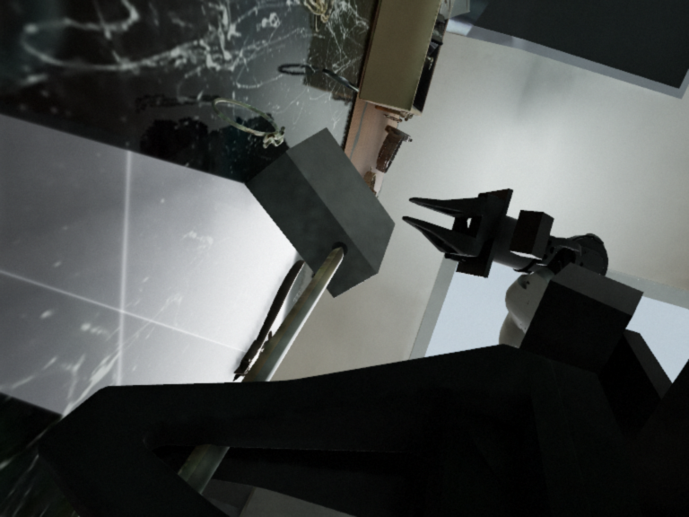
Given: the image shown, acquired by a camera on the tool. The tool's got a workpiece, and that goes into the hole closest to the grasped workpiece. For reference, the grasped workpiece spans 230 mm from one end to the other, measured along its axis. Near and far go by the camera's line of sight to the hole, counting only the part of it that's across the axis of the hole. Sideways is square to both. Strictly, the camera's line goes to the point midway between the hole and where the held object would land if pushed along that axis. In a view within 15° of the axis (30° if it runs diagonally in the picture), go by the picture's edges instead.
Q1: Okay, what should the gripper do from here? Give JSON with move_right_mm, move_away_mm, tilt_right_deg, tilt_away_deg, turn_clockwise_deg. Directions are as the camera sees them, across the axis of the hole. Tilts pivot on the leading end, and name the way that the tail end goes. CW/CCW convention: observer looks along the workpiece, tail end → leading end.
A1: {"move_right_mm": -0.4, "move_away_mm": 1.7, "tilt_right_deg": 1, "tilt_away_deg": 3, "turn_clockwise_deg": 0}
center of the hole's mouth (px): [339, 249]
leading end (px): [341, 248]
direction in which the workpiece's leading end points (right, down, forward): [0.21, -0.37, 0.90]
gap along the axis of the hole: 2 mm
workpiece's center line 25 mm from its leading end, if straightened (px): [323, 278]
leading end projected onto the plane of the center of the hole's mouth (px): [342, 246]
